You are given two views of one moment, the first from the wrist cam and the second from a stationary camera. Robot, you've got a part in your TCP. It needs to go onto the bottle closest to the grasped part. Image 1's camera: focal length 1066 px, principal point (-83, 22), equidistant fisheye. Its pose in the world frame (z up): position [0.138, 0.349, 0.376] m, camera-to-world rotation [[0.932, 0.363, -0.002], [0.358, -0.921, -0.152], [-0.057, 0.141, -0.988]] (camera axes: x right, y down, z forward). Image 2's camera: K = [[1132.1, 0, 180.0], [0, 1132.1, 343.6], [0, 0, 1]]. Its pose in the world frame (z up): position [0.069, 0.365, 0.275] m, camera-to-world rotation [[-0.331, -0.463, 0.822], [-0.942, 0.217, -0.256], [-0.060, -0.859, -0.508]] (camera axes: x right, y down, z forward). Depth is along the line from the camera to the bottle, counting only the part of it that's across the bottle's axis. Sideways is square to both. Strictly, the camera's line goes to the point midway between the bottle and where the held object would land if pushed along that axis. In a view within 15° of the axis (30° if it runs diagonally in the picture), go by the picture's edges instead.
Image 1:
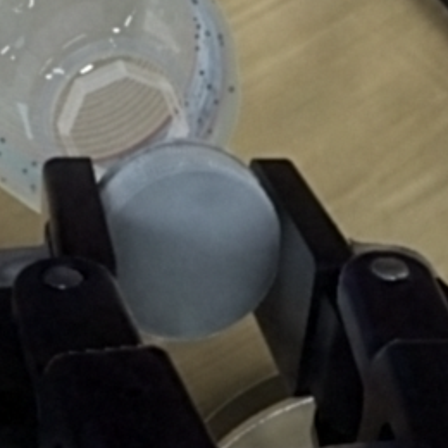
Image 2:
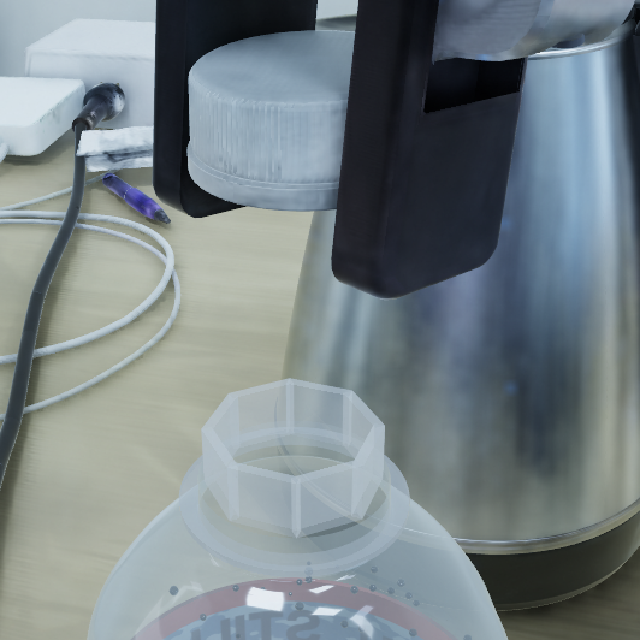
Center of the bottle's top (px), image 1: (125, 132)
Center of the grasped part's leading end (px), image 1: (175, 228)
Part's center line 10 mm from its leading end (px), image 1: (187, 250)
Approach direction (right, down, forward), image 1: [0.06, -0.14, 0.99]
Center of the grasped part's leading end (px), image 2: (308, 162)
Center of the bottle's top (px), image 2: (292, 427)
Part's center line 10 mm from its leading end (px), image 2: (307, 80)
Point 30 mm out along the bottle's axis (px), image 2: (289, 213)
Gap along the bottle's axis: 0.0333 m
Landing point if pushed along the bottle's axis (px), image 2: (309, 396)
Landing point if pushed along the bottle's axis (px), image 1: (143, 168)
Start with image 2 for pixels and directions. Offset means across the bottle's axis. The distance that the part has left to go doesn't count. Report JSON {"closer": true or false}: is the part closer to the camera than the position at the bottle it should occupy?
{"closer": false}
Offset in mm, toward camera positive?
-7.3 mm
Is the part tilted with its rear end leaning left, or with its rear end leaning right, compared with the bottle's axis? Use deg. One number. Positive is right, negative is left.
0
